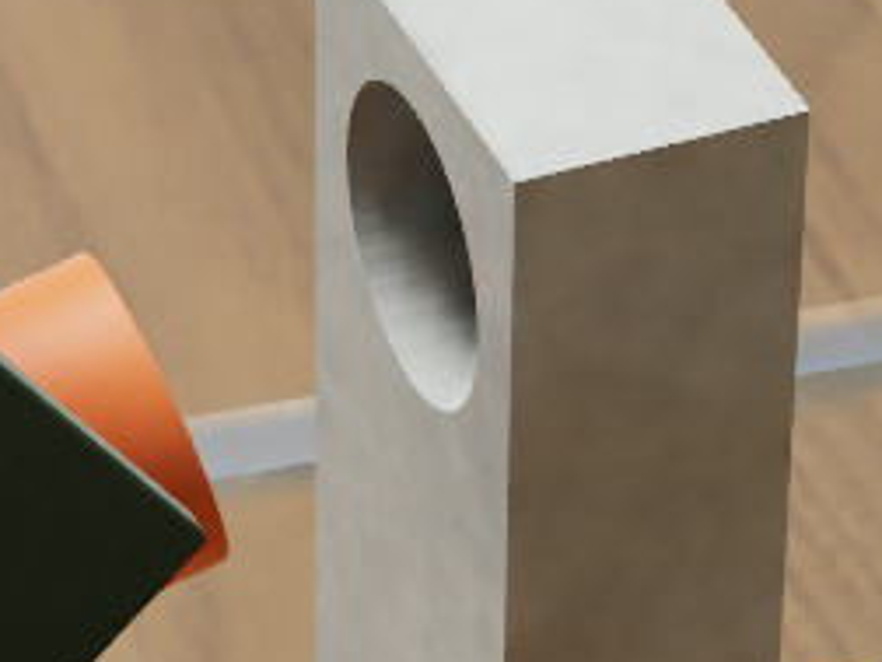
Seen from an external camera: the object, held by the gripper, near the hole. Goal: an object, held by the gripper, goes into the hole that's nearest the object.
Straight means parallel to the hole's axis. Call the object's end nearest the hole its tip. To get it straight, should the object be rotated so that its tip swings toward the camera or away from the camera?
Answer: Away from the camera
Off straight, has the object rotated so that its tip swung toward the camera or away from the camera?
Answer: Toward the camera
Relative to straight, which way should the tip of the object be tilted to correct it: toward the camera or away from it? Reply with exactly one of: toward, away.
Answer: away
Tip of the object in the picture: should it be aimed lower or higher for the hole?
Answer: lower
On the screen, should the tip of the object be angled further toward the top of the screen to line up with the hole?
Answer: No
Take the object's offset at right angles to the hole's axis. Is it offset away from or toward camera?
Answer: Toward
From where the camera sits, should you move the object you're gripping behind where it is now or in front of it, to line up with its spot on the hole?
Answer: Behind
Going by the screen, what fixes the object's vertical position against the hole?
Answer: Bring it higher
